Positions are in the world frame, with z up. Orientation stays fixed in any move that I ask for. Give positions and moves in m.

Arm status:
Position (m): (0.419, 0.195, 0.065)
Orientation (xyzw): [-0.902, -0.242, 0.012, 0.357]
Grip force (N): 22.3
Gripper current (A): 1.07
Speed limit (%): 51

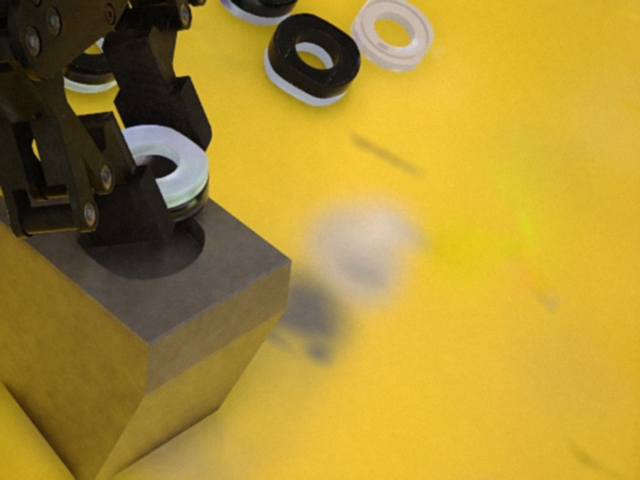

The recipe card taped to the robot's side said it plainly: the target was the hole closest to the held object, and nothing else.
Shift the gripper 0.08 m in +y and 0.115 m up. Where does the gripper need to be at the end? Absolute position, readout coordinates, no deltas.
(0.419, 0.275, 0.180)
